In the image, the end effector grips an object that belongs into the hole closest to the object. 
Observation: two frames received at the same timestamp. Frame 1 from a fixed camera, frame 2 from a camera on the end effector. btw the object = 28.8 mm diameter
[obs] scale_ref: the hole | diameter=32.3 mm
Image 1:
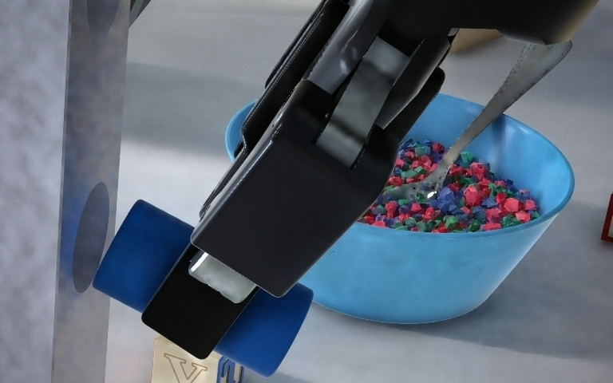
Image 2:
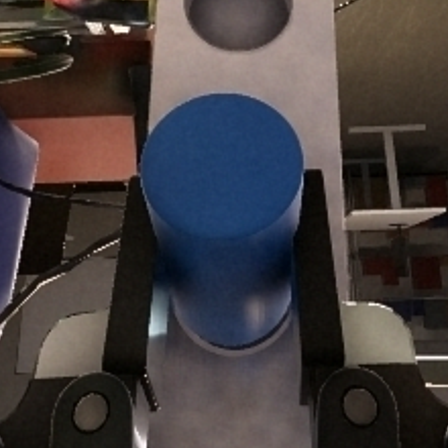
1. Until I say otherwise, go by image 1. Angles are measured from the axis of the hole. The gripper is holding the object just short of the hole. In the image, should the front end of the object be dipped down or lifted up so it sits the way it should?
down

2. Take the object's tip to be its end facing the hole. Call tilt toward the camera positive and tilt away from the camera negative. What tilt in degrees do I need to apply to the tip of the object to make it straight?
-11°

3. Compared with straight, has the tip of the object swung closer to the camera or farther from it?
closer

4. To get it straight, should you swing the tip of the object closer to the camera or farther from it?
farther
